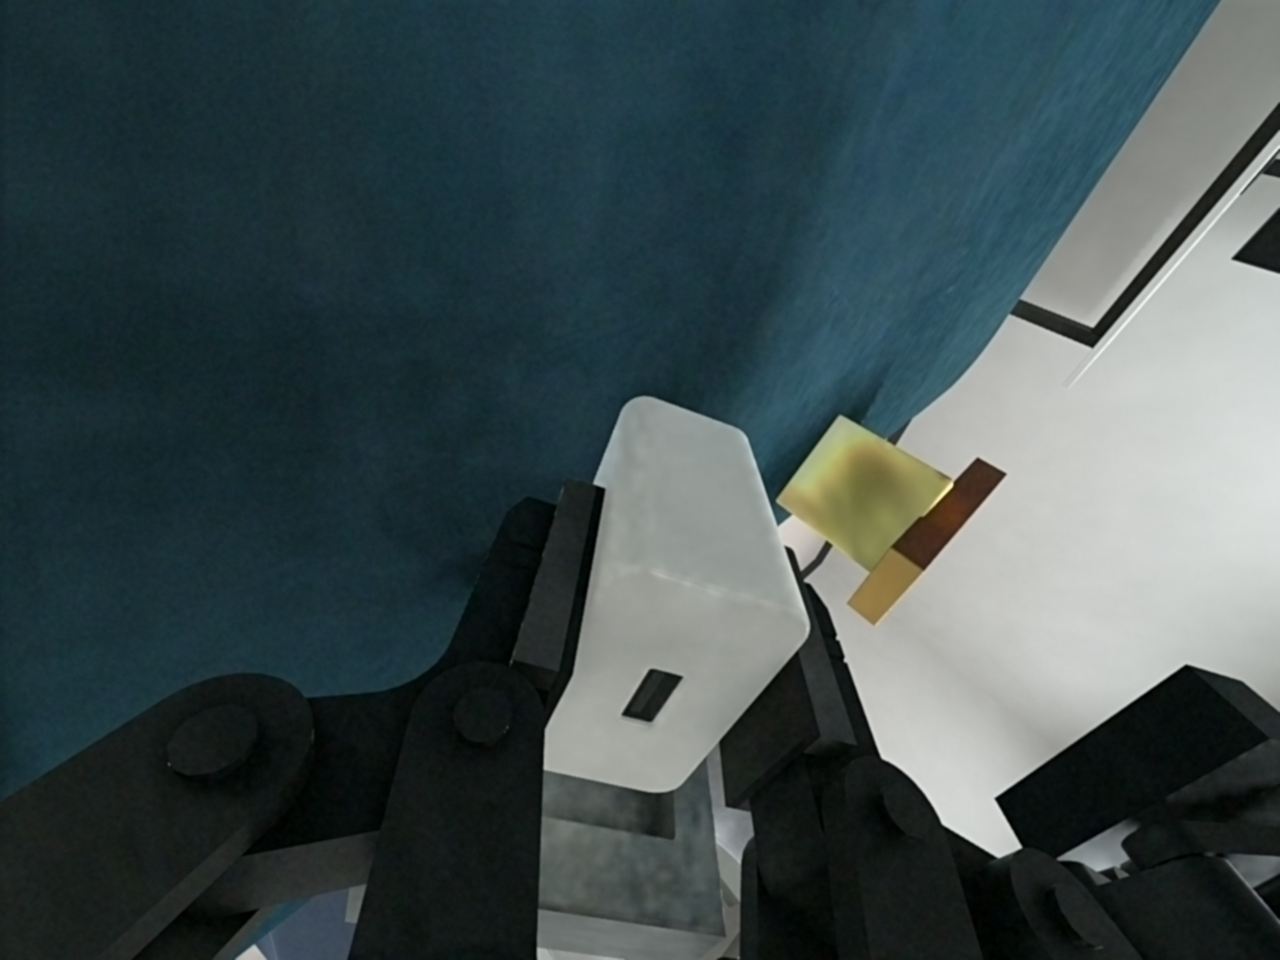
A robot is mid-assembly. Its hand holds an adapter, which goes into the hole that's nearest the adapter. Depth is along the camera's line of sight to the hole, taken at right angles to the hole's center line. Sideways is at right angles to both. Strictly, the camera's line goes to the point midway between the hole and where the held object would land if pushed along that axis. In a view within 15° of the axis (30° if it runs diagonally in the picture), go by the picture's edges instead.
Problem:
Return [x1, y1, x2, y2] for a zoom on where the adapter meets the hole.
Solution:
[290, 320, 930, 960]
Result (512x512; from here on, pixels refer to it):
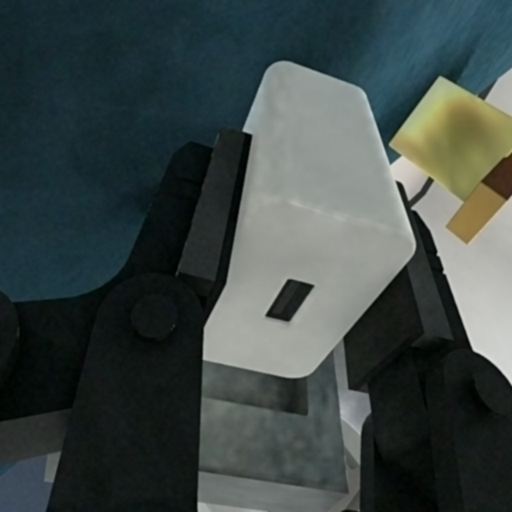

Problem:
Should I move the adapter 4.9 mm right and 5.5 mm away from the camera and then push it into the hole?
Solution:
Yes. It's already straight, so go ahead.

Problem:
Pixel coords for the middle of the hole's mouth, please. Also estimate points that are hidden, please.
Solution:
(255, 306)

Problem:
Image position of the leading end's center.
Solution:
(253, 271)

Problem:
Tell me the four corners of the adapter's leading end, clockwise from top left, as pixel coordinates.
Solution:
(222, 195), (296, 216), (299, 381), (187, 357)

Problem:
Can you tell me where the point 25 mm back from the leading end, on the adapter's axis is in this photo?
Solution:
(287, 209)

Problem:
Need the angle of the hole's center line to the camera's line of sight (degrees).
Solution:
37

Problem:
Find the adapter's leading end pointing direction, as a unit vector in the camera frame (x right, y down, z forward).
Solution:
[-0.35, 0.78, 0.52]

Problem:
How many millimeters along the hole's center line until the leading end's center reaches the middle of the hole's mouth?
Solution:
19.2 mm

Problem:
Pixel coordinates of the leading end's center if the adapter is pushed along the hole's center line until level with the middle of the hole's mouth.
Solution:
(233, 312)

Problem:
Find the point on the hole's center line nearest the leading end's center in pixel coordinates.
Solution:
(276, 266)
